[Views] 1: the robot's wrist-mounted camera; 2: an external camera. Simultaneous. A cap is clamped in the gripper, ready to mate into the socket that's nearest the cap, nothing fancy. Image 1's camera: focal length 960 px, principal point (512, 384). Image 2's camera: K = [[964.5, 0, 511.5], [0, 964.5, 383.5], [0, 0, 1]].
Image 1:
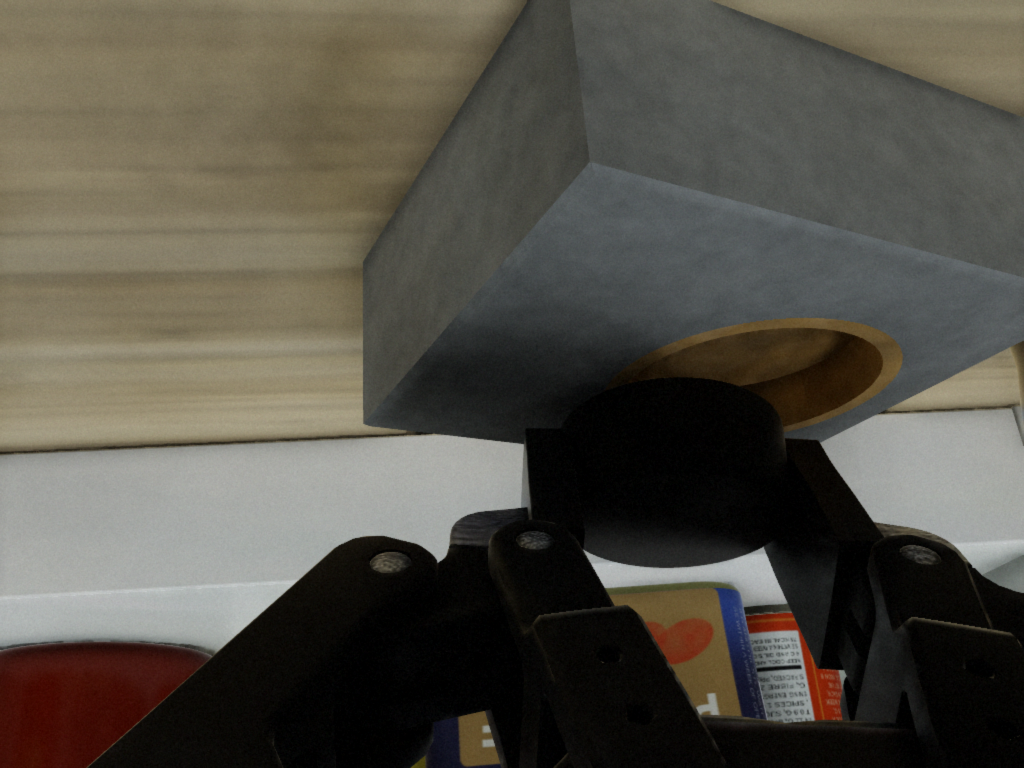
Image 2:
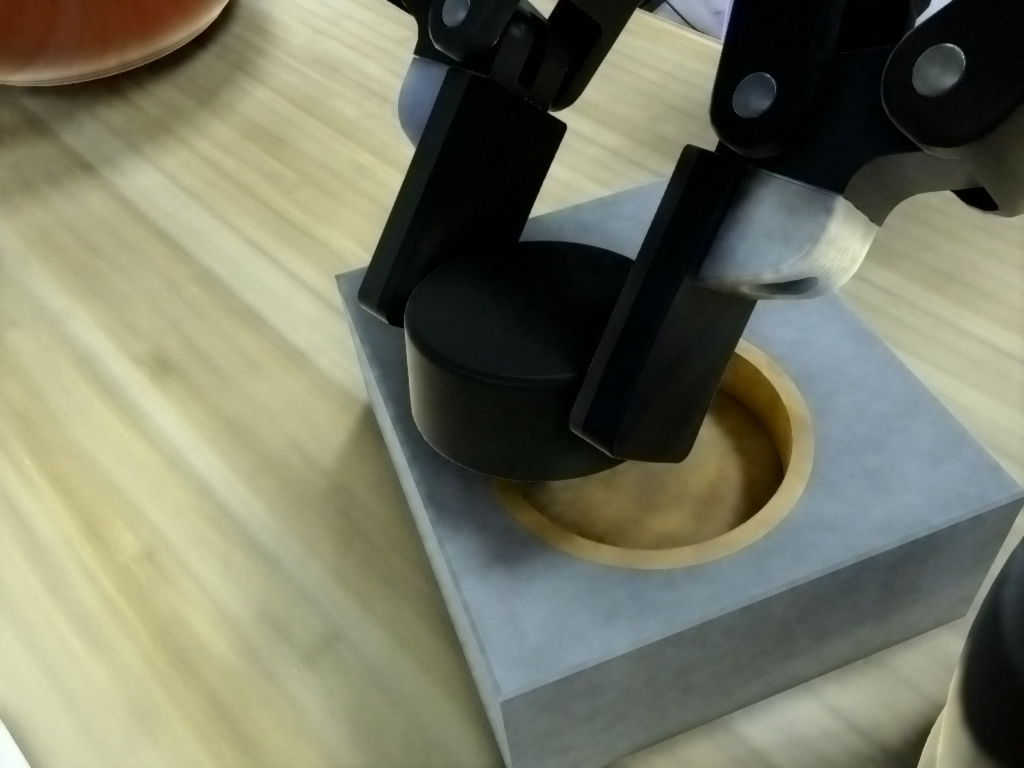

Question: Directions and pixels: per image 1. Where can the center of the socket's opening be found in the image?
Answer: (748, 388)

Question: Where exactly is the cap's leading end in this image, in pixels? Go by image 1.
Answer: (668, 438)

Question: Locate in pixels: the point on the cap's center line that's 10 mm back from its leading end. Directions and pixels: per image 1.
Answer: (672, 488)

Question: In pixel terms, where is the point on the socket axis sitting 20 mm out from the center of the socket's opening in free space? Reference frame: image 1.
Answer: (768, 501)

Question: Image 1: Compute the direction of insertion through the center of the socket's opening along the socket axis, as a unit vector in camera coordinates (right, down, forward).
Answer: [-0.07, -0.91, 0.42]

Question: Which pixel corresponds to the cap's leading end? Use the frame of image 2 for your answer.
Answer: (540, 395)

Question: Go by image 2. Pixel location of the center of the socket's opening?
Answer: (643, 426)

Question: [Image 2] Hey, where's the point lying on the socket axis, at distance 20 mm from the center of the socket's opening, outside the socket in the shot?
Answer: (645, 331)

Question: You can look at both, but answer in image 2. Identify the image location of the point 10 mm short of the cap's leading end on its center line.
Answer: (539, 340)

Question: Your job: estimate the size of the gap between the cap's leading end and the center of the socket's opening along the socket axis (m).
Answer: 0.0050

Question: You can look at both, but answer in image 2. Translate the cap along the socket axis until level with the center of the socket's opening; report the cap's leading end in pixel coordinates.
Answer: (542, 417)

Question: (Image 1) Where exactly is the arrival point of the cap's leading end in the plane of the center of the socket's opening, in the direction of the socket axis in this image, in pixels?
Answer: (664, 412)

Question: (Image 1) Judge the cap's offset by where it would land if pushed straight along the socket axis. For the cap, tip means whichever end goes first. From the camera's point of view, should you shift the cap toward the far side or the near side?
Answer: The near side

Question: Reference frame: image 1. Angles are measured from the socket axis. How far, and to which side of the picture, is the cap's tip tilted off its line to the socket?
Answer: 3° to the right

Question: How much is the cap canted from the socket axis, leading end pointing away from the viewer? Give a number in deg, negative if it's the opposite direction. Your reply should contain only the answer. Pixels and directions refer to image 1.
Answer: +10

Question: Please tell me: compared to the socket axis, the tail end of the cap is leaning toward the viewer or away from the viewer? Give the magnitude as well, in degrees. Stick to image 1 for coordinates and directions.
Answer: 10° toward
